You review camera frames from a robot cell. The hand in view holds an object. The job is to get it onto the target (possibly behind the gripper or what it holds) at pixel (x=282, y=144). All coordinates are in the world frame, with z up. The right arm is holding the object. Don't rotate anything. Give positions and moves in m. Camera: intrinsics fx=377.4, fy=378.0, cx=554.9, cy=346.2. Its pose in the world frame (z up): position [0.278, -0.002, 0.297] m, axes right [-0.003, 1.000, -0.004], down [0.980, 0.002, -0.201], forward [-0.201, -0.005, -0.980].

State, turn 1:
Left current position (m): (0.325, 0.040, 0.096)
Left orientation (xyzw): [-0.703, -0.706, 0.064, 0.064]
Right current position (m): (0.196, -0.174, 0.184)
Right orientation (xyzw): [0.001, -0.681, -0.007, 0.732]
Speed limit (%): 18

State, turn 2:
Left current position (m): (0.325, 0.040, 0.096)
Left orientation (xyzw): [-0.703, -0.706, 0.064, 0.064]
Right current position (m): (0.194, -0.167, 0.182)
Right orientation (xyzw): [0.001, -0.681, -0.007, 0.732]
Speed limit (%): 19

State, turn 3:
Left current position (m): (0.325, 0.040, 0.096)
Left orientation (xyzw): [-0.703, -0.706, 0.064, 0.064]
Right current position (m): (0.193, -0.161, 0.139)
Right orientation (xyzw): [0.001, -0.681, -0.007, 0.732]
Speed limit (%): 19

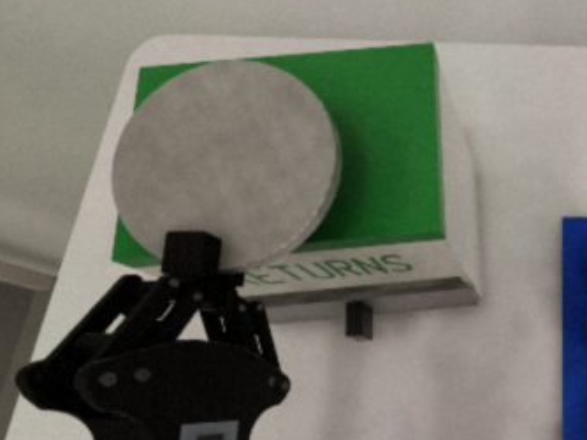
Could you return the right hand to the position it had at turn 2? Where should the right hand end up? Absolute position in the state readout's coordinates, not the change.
(0.194, -0.167, 0.182)
